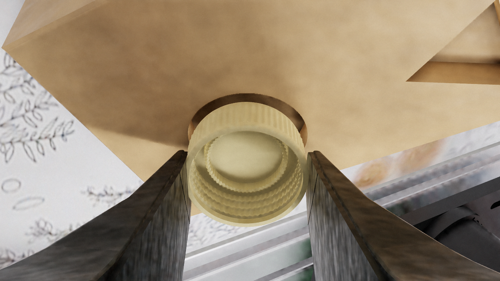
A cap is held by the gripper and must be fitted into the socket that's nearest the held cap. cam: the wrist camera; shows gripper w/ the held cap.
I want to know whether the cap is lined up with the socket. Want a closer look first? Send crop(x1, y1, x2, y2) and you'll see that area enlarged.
crop(130, 10, 370, 250)
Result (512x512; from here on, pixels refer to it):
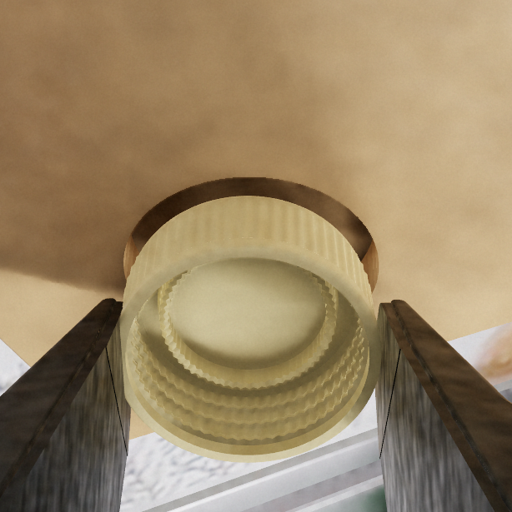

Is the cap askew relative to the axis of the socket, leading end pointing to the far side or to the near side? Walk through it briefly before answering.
If it were straight, the cap would be seen about 48° from end-on
It's seen about 33° from end-on
Its tail end leans 48 - 33 = 15° to the near side, so its leading end points to the far side
So: Far side
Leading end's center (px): [247, 296]
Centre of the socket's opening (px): [251, 271]
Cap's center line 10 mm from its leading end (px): [247, 343]
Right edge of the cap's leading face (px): [367, 298]
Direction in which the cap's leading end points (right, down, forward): [0.00, -0.53, 0.85]
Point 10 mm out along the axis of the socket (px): [249, 332]
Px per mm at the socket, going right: 8.0
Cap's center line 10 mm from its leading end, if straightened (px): [246, 360]
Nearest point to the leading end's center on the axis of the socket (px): [250, 298]
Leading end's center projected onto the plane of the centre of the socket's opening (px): [248, 269]
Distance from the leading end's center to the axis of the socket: 0.4 mm
